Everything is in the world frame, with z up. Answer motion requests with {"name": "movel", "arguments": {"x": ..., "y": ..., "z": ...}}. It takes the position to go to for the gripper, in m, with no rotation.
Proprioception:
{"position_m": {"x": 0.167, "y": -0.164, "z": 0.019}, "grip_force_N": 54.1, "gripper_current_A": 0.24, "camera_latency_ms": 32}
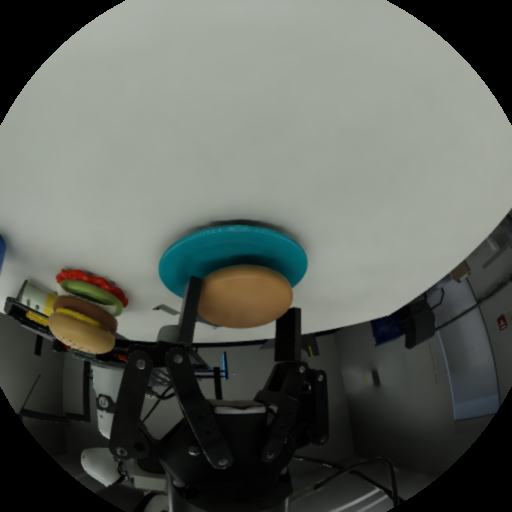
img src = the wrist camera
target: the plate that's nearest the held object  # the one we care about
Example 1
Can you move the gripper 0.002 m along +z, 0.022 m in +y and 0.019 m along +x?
{"name": "movel", "arguments": {"x": 0.186, "y": -0.142, "z": 0.021}}
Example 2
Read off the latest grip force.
54.1 N
